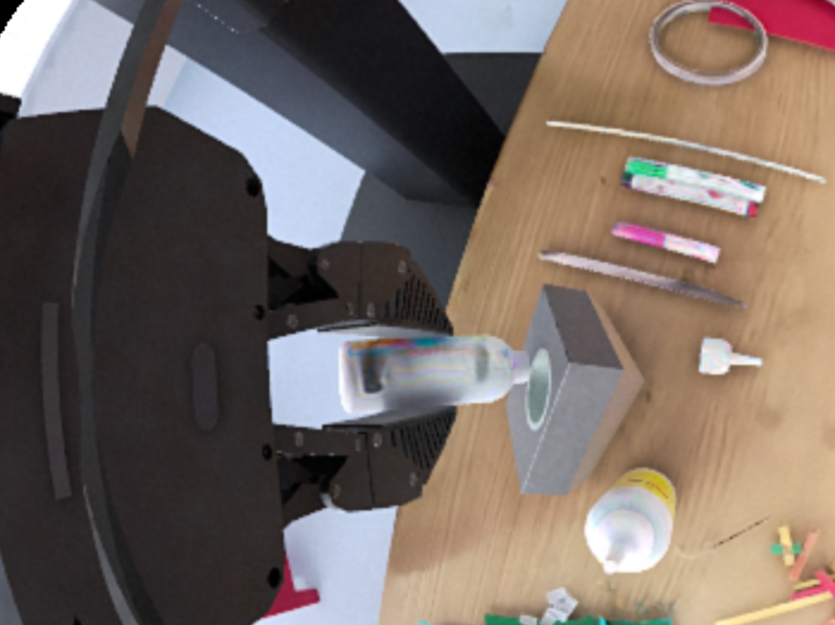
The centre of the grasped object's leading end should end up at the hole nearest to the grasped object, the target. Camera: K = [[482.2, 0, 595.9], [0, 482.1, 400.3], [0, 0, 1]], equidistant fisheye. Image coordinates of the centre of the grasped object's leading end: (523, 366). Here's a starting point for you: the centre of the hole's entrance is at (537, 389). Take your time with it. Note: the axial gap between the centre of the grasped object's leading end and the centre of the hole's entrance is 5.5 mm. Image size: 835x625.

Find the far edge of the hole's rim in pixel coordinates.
(528, 387)
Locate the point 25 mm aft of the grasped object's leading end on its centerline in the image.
(474, 369)
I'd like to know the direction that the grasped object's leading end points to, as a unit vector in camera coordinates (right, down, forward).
[0.83, -0.08, 0.56]
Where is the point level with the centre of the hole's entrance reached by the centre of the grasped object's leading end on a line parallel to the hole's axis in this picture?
(534, 367)
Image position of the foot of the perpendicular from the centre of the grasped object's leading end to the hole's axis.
(526, 388)
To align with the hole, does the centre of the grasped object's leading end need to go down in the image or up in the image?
down
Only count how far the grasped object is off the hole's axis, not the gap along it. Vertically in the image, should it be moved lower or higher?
Lower
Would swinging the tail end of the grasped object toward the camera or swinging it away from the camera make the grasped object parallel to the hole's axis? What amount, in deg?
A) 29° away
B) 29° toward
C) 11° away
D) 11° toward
C
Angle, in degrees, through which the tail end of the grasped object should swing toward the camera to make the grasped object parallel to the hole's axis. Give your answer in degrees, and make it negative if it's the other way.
-11
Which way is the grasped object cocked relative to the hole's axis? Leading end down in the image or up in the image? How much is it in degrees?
9° up
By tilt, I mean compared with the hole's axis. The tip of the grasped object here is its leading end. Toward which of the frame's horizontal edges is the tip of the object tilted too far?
Toward the top edge
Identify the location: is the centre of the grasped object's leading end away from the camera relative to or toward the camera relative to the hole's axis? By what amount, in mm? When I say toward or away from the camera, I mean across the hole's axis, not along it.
Can't tell exactly from this view: somewhere between 3.0 mm away and 20.0 mm away. A closer look or another angle would help.
